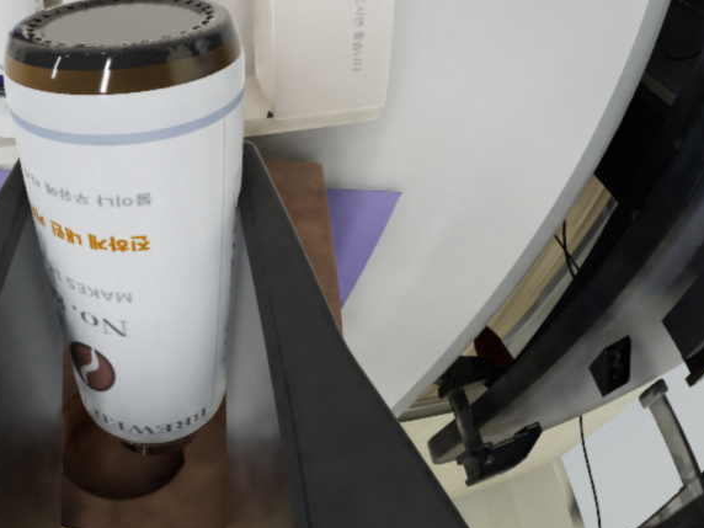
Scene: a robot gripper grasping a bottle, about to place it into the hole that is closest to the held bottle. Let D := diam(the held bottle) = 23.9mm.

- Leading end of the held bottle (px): (155, 413)
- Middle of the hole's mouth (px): (120, 436)
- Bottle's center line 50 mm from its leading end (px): (135, 189)
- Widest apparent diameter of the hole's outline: 139 px
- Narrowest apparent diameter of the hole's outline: 121 px
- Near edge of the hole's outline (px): (120, 499)
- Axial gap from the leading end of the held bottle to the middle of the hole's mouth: 11 mm
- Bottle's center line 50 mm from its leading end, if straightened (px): (164, 218)
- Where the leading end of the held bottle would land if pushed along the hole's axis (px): (154, 435)

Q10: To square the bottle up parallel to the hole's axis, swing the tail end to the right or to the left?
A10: Right

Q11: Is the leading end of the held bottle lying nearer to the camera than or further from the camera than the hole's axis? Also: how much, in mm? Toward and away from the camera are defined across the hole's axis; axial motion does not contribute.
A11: 0 mm

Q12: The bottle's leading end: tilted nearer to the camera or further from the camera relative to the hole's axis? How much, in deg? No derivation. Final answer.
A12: Nearer, 6 degrees

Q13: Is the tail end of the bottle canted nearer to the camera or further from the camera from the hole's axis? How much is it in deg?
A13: Further, 6 degrees
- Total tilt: 7 degrees
